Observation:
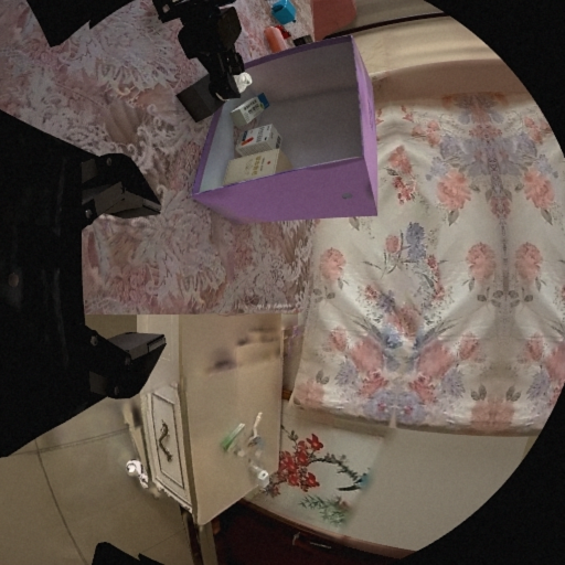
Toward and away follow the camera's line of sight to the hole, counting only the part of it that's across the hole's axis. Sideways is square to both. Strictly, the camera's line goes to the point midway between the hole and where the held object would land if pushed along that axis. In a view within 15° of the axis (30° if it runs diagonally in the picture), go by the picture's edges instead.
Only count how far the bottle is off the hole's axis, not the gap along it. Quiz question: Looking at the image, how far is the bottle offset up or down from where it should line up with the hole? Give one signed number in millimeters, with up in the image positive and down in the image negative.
-9 mm
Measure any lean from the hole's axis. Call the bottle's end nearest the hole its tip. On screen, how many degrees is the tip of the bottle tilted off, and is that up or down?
4.9°, down
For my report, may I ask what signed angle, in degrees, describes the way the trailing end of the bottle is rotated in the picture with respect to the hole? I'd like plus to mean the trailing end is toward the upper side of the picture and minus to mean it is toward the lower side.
+4.9°
